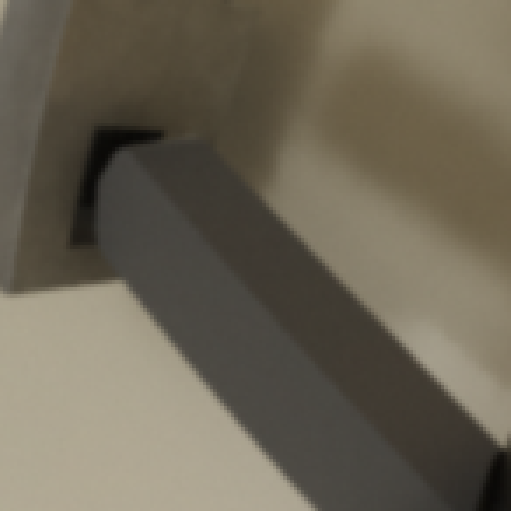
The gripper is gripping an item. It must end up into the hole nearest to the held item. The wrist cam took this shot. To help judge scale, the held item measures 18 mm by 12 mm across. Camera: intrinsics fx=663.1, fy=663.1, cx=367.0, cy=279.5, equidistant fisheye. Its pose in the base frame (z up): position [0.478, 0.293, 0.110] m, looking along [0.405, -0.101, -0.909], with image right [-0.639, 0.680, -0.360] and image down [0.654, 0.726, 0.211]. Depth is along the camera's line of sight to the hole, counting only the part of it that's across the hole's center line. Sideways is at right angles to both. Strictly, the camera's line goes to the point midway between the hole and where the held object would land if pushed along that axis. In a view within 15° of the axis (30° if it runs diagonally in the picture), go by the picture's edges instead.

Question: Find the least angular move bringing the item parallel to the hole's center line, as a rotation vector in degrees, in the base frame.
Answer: [4, -2, 14]
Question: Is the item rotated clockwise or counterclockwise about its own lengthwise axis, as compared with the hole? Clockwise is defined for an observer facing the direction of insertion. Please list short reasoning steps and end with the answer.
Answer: Across its leading end, its midline runs from (97, 183) to (167, 168)
Matched to the hole, that would run from (99, 176) to (164, 174)
So it's rolled about 11° counterclockwise
Final answer: counterclockwise
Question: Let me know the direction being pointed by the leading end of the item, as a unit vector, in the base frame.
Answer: [0.11, -0.98, -0.17]
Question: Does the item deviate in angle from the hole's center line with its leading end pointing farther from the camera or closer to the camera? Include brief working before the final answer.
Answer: If it were straight, the item would be seen about 42° from end-on
It's seen about 52° from end-on
Its tail end leans 52 - 42 = 10° farther from the camera, so its leading end points closer to the camera
Final answer: closer
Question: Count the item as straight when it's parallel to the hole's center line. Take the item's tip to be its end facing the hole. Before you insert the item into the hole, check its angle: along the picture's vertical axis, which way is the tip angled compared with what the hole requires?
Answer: Up
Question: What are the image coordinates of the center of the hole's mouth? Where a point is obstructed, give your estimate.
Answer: (115, 188)
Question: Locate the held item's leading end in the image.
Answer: (133, 175)
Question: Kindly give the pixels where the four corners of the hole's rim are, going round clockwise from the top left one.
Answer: (95, 126), (164, 130), (134, 241), (67, 247)
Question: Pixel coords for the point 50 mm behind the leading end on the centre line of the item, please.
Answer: (376, 448)
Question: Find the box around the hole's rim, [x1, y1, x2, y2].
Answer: [67, 126, 164, 247]
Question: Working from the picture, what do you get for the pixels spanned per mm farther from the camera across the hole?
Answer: 5.0
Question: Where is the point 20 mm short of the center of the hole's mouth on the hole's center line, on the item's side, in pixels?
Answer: (198, 249)
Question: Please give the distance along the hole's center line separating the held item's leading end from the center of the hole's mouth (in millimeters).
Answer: 4.4 mm
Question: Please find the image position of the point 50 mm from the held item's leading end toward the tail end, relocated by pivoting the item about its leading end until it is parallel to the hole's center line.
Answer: (419, 372)
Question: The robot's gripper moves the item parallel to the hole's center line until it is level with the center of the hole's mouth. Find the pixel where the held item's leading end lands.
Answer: (117, 164)
